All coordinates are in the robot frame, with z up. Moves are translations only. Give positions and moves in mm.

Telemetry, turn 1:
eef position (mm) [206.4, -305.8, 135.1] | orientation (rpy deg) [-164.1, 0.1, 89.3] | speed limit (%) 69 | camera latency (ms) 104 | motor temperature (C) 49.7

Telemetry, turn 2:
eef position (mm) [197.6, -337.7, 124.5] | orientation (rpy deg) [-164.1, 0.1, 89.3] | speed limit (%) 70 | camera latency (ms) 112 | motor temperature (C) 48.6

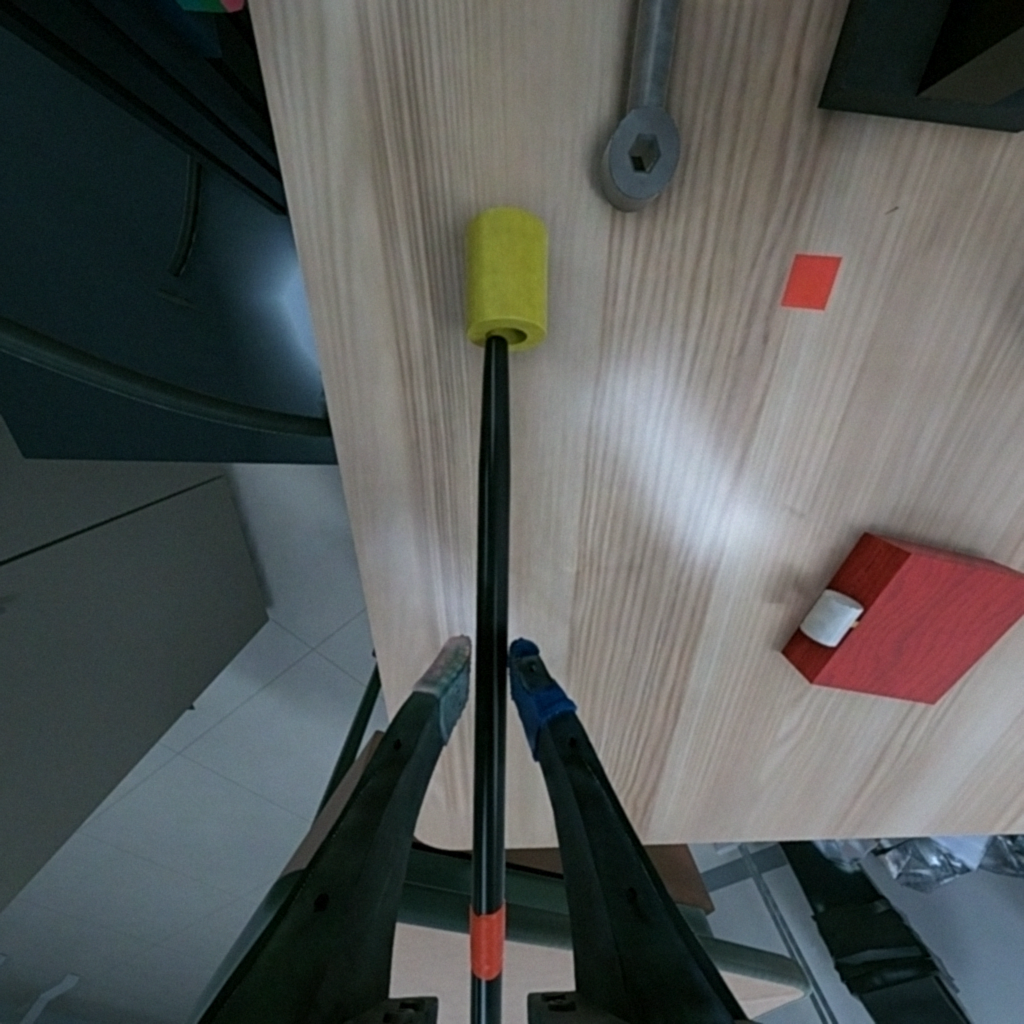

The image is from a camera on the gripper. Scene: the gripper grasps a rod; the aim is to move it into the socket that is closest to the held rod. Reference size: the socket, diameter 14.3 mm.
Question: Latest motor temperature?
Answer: 48.6 C

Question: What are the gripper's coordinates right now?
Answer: [197.6, -337.7, 124.5]
